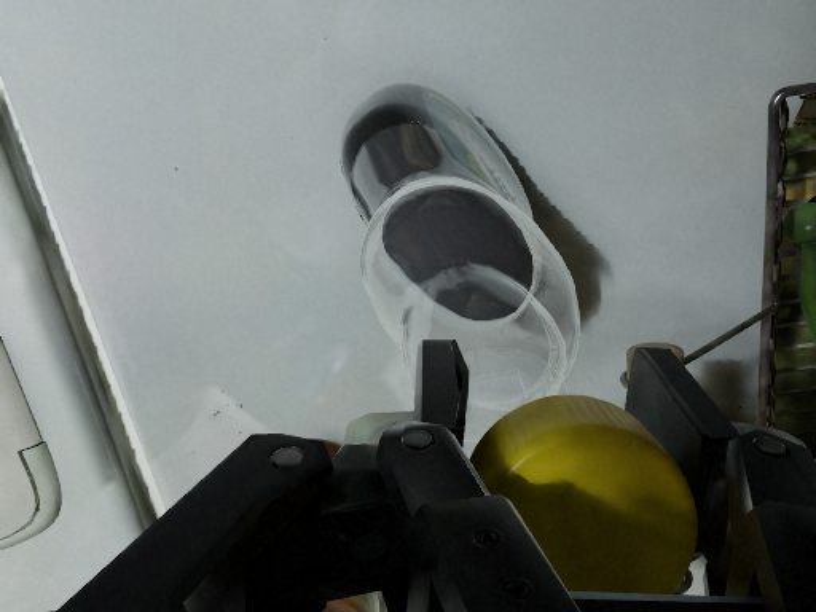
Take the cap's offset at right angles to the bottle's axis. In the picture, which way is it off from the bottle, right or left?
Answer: right
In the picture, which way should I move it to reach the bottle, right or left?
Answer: left
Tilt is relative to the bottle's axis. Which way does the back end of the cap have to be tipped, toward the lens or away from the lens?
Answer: Away from the lens
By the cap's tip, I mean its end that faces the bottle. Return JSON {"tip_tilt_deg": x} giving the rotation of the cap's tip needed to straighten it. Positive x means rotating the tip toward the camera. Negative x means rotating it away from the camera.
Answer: {"tip_tilt_deg": 13}
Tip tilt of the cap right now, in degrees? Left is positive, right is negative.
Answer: +4°
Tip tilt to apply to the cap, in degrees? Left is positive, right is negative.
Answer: -4°
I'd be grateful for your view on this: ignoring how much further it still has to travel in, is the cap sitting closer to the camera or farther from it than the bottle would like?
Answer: closer
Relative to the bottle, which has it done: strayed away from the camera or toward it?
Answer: toward
